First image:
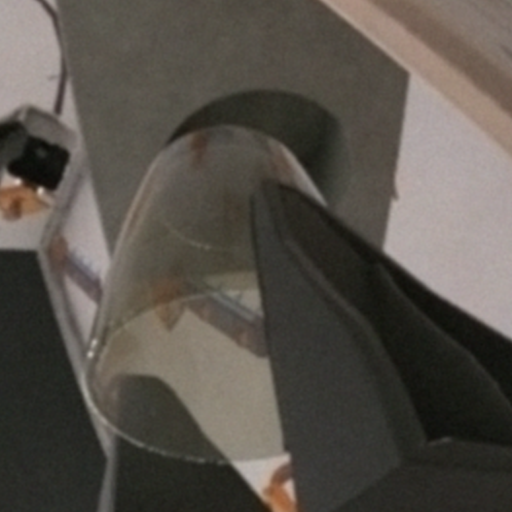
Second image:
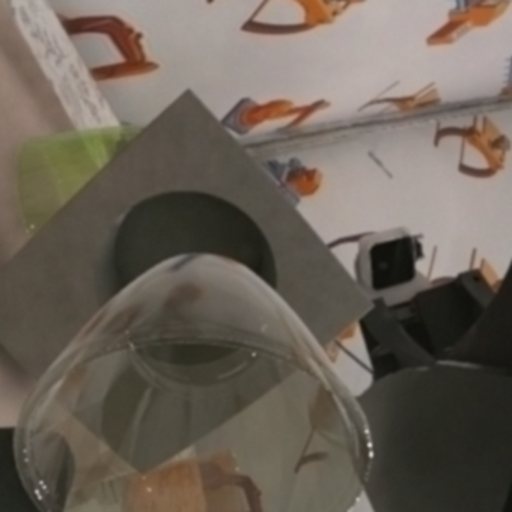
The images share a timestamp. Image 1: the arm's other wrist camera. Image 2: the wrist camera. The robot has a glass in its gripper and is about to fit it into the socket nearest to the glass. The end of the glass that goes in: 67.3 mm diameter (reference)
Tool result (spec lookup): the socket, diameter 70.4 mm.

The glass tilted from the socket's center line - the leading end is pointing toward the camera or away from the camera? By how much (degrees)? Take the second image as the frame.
toward, 3.4°

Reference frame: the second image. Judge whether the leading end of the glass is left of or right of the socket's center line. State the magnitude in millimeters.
right, 6.9 mm

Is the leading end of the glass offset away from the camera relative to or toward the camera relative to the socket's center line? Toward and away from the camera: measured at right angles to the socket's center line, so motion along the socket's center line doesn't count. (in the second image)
away

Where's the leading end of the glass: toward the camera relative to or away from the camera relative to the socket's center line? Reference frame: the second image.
away
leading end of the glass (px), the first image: (224, 195)
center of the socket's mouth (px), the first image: (257, 175)
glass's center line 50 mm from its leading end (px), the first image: (232, 304)
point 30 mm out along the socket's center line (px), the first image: (268, 232)
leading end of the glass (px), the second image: (199, 324)
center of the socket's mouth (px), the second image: (184, 283)
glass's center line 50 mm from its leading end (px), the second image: (196, 408)
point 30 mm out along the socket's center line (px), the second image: (180, 311)
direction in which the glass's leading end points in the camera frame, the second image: [0.06, -0.20, 0.98]
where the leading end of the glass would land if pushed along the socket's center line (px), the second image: (200, 311)
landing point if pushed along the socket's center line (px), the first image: (221, 171)
